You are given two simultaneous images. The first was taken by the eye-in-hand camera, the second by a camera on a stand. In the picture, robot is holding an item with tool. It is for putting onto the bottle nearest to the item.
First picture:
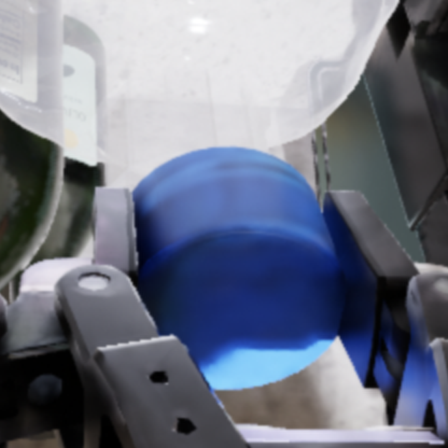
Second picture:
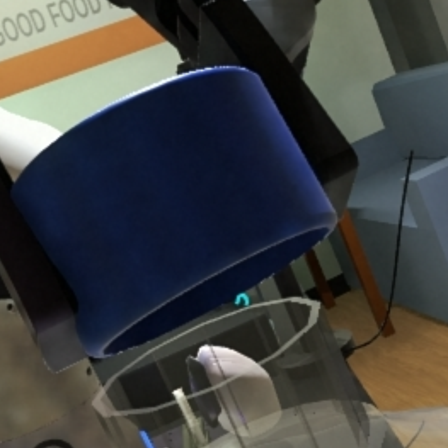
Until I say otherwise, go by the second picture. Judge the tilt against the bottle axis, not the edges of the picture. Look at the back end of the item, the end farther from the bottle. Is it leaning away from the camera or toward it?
Away
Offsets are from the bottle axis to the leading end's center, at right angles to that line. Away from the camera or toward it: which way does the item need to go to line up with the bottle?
toward
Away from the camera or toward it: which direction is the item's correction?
Toward the camera.
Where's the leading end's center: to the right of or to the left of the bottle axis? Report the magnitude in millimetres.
Right, 5 mm
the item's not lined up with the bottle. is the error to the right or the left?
to the right
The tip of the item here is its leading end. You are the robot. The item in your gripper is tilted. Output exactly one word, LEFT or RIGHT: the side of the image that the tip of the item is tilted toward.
RIGHT
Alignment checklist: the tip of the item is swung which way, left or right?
right
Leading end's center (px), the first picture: (218, 226)
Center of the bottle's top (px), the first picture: (188, 200)
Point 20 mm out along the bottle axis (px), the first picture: (197, 283)
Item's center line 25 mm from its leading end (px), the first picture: (234, 312)
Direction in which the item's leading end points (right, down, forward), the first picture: [-0.02, -0.58, 0.82]
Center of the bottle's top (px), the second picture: (207, 352)
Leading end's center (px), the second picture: (219, 291)
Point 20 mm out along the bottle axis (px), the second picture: (152, 229)
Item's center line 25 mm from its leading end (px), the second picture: (139, 149)
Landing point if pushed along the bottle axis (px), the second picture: (238, 334)
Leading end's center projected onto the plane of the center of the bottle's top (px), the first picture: (214, 197)
